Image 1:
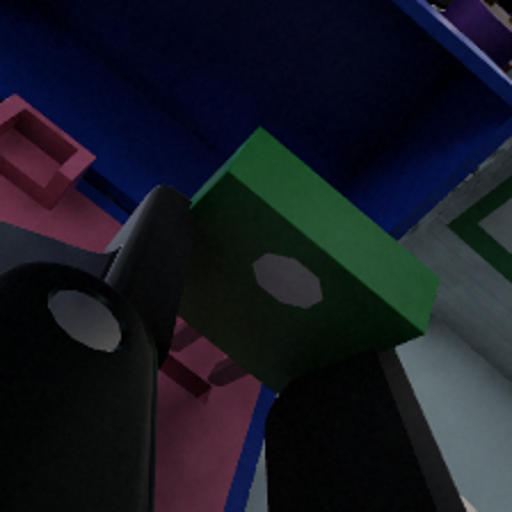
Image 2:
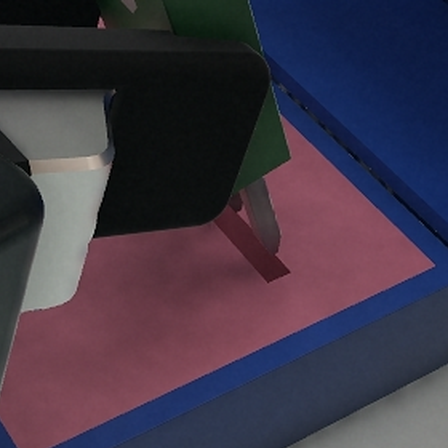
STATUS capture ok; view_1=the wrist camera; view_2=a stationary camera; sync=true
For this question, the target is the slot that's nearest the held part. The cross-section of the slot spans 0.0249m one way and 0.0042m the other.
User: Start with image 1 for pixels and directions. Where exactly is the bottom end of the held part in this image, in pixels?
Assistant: (167, 346)

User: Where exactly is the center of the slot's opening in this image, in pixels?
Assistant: (156, 355)

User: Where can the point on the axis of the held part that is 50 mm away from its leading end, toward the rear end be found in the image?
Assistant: (322, 240)

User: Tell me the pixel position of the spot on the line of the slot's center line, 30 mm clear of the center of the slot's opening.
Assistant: (252, 268)

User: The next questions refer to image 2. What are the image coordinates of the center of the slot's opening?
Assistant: (233, 225)

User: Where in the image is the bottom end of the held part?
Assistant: (237, 209)

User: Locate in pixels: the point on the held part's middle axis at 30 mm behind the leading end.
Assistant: (183, 54)

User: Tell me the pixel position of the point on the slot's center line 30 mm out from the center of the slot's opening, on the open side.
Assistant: (236, 52)

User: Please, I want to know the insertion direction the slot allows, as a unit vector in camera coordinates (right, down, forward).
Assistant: [-0.04, 0.65, 0.76]

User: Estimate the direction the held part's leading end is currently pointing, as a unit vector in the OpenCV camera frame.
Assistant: [0.19, 0.53, 0.82]

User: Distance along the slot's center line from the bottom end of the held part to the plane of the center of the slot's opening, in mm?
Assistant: 3.2 mm

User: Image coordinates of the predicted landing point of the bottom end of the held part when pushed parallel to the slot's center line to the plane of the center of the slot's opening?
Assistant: (237, 225)

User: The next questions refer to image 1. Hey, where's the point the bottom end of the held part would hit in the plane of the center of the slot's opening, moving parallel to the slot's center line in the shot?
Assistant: (158, 354)

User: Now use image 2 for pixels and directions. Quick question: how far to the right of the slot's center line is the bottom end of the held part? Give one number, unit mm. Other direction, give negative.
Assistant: 0.6

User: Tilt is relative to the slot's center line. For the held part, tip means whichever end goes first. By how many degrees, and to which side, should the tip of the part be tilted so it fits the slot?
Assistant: 14° to the left

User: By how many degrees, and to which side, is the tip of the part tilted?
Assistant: 14° to the right

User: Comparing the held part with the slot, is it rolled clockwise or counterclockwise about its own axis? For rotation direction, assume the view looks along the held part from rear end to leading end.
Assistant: Clockwise

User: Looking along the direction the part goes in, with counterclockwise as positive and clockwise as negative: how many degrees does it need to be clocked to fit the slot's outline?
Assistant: 2°

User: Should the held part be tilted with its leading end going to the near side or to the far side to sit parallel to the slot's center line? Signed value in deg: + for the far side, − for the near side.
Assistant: -8
